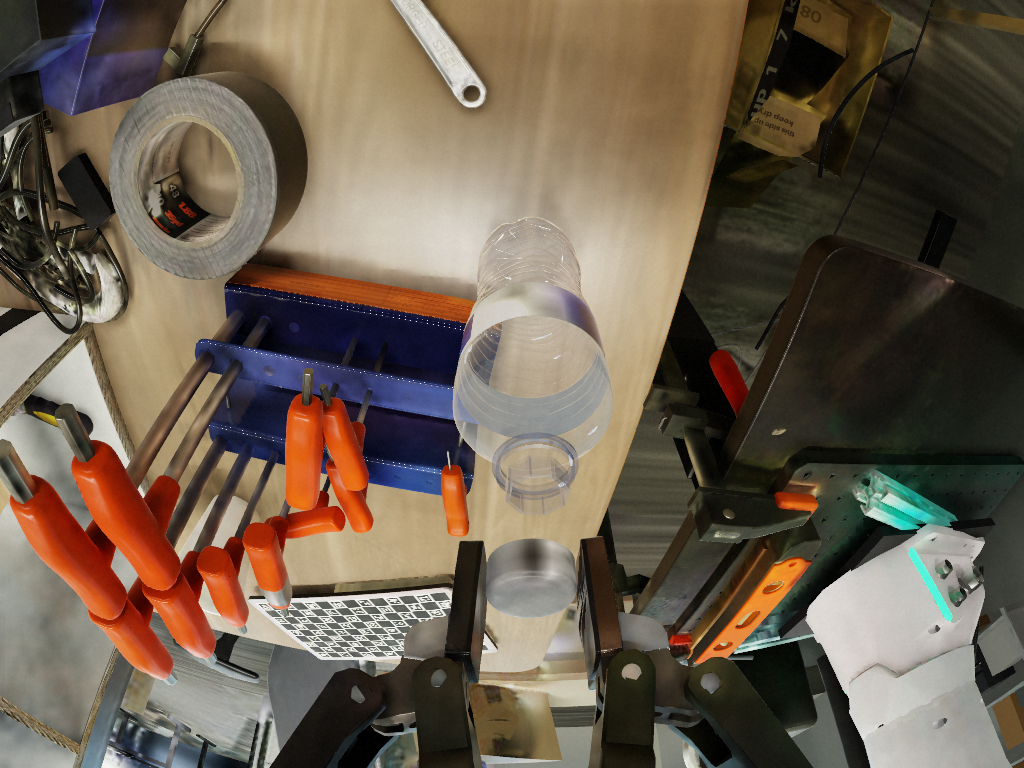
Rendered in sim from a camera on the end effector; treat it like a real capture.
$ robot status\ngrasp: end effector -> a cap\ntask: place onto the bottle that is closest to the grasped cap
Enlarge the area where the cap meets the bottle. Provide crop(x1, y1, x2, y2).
crop(400, 460, 580, 640)
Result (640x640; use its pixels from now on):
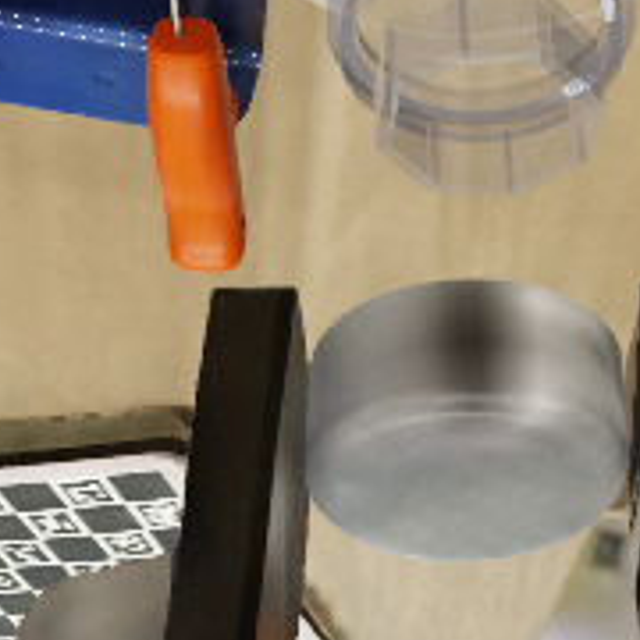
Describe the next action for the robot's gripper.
Move the cap 3 mm right and 2 mm toward the camera. Then guide it straight on.
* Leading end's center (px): [466, 374]
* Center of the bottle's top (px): [489, 126]
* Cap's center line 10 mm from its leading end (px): [468, 474]
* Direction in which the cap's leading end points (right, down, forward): [0.01, -0.58, 0.82]
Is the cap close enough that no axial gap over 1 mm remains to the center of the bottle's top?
No
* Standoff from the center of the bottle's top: 26 mm
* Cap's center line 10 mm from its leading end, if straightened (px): [469, 476]
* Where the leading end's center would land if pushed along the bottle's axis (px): [457, 142]
